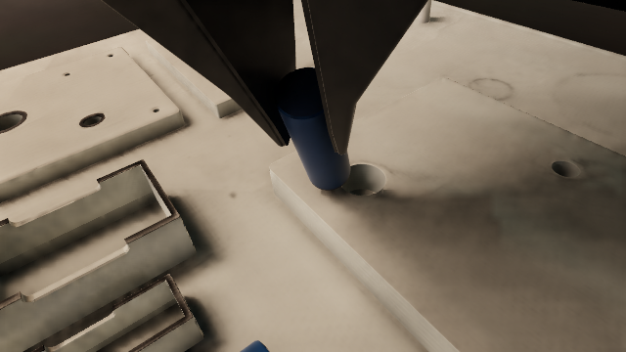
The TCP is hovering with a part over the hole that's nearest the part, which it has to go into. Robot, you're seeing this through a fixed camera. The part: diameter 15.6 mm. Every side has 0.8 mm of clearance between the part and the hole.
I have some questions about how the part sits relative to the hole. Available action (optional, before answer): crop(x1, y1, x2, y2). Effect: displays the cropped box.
crop(160, 30, 430, 300)
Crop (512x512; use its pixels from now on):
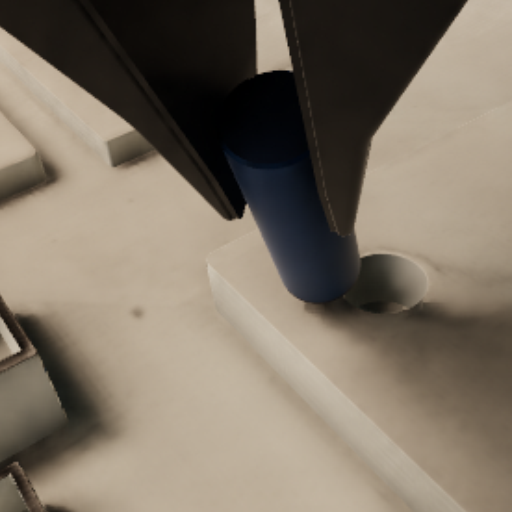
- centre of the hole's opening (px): (383, 282)
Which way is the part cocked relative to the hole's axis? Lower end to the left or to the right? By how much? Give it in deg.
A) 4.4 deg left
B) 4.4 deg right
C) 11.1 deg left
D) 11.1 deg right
B
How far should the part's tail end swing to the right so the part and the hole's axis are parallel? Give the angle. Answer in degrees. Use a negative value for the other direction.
4.4
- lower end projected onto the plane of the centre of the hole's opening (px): (321, 290)
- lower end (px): (320, 266)
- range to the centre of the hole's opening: 14.7 cm
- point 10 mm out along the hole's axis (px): (383, 243)
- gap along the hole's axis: 6.3 mm
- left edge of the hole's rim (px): (339, 283)
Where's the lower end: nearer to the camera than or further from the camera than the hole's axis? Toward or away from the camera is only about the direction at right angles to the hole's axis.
nearer
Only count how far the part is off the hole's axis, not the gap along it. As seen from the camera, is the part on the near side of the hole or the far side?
near
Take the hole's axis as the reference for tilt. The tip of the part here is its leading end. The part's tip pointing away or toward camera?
away
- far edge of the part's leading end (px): (318, 230)
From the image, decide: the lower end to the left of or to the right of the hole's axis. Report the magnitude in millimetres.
12.1 mm left
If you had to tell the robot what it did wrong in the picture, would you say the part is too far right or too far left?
I'd say it's too far left.
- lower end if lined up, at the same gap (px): (383, 258)
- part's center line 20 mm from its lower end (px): (304, 218)
